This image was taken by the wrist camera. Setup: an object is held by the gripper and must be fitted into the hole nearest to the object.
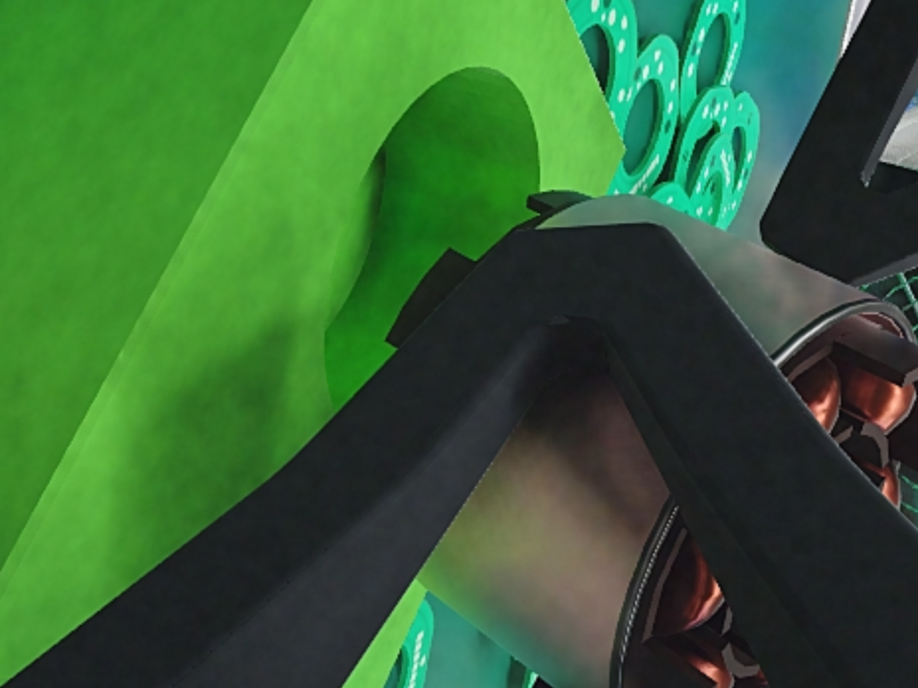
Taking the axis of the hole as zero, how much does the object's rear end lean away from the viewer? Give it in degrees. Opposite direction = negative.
-12
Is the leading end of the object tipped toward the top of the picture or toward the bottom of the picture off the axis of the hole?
Up
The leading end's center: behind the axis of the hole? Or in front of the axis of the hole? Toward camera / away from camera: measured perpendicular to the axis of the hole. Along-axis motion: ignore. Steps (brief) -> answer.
Leading end at (509, 373), hole at (444, 264)
Gap along the axis ≈ 17.1 mm
Pushed straight in, it lands at (374, 326)
Its miss has a component of 47.0 px toward the viewer
Scale that way ≈ 4.21 px/mm
Offset = 47.0 / 4.21 = 11.2 mm
Answer: In front
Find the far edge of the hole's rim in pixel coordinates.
(519, 294)
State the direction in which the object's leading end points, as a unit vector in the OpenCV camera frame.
[-0.71, -0.39, 0.58]
